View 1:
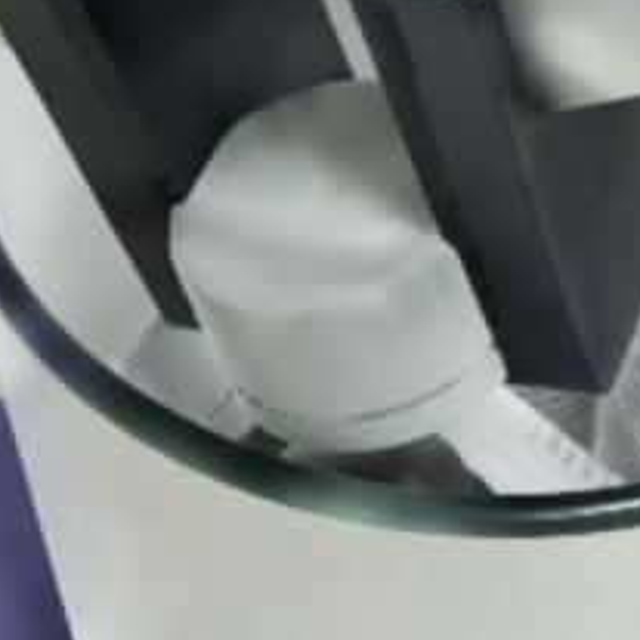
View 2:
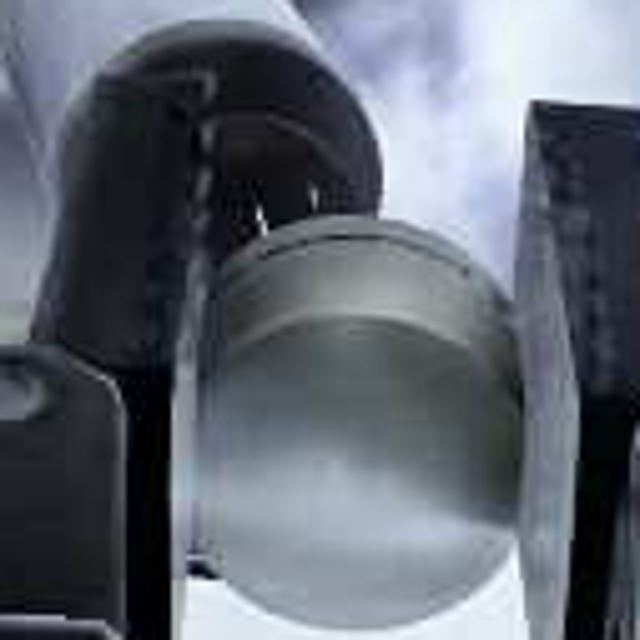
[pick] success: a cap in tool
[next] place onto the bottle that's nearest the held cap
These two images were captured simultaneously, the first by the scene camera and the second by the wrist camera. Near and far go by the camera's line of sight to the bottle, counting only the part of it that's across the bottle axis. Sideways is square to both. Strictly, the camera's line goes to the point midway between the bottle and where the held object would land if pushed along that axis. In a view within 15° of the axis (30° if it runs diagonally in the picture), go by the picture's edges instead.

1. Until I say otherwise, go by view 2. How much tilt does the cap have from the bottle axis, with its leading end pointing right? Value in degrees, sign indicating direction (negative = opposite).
12.6
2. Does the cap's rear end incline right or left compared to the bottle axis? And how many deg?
left, 12.6°
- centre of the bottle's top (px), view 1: (367, 501)
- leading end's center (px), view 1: (381, 327)
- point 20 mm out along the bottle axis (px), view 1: (355, 336)
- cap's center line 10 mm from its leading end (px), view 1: (340, 225)
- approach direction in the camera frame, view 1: [-0.01, 0.64, 0.77]
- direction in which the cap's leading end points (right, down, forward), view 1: [0.22, 0.67, 0.71]
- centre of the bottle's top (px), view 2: (251, 244)
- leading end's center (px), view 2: (351, 371)
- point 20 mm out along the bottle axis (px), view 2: (318, 370)
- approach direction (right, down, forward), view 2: [-0.14, -0.33, 0.93]
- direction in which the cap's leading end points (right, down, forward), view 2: [0.10, -0.35, 0.93]
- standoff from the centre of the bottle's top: 0.0213 m
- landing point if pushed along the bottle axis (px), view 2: (276, 237)
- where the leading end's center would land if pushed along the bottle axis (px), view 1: (391, 503)
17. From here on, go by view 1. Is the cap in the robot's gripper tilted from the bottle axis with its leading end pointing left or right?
right
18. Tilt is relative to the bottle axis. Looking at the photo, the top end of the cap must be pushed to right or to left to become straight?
right
